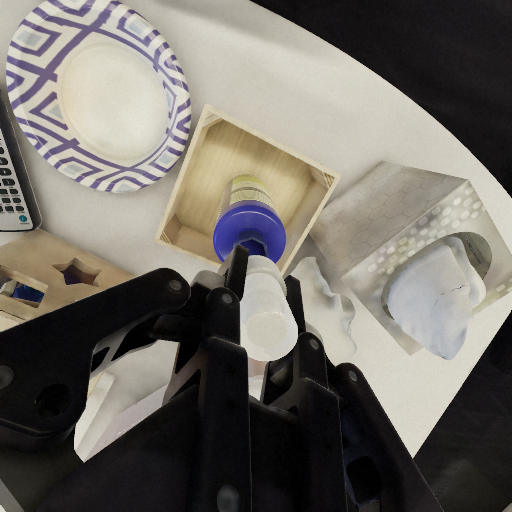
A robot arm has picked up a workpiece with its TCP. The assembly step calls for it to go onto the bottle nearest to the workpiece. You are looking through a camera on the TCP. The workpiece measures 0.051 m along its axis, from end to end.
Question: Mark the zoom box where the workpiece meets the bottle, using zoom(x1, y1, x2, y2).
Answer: zoom(170, 210, 360, 400)
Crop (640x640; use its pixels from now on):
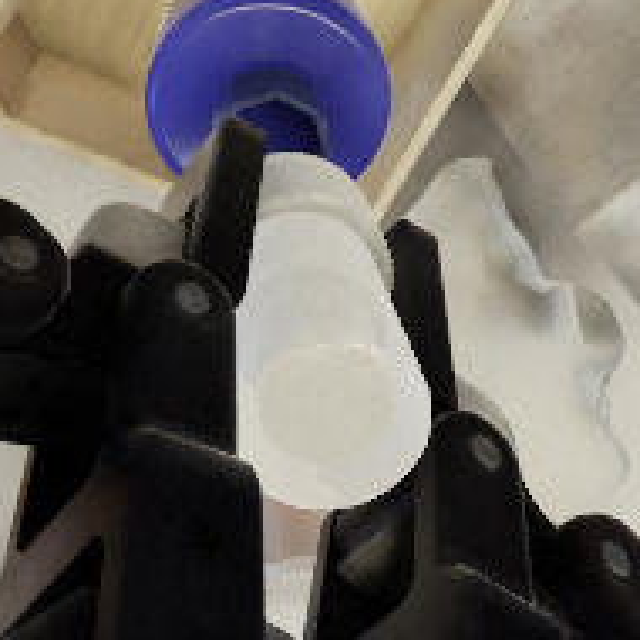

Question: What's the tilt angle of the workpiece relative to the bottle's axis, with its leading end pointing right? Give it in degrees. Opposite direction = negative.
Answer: -3

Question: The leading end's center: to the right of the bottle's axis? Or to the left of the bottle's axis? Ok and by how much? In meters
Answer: 0.000 m

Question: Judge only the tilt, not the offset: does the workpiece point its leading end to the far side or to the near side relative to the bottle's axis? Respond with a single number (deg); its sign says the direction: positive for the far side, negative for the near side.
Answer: +5

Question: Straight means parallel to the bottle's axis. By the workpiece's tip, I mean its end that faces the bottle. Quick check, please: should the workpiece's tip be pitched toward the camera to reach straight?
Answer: Yes
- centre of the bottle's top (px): [272, 146]
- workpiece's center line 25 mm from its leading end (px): [303, 312]
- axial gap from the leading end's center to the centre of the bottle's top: 0.034 m
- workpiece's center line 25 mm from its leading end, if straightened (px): [293, 329]
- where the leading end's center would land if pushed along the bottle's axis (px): [275, 148]
